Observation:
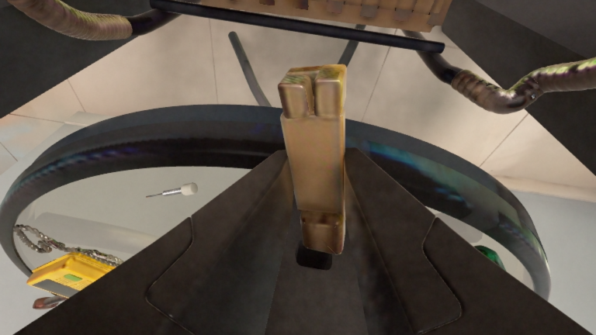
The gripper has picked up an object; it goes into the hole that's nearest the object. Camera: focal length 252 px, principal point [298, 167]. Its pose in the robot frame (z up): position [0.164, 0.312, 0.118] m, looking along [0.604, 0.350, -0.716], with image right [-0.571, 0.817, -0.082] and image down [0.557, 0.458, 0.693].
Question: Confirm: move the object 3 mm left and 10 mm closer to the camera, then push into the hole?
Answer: No. That move goes the wrong way. Tilt the object's rear end 12.7° right, pivoting on its leading end. Move the object 3 mm left and 10 mm farther from the camera. Then push it straight in.
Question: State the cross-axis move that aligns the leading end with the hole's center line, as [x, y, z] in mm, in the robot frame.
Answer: [0.2, -0.4, -10.2]
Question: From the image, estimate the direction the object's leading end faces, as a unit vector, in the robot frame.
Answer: [0.74, 0.67, 0.07]
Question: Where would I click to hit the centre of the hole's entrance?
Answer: [313, 253]
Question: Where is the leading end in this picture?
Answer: [324, 241]
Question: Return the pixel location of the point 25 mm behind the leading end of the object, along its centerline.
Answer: [320, 195]
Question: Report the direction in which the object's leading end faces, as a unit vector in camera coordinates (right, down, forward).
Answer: [0.12, 0.76, 0.63]
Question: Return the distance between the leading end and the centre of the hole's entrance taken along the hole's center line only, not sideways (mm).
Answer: 31
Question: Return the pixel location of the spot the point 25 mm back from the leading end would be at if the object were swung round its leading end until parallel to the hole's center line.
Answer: [337, 200]
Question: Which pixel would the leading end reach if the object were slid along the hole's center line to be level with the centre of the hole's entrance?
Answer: [314, 274]
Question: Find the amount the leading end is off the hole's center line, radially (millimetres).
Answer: 10
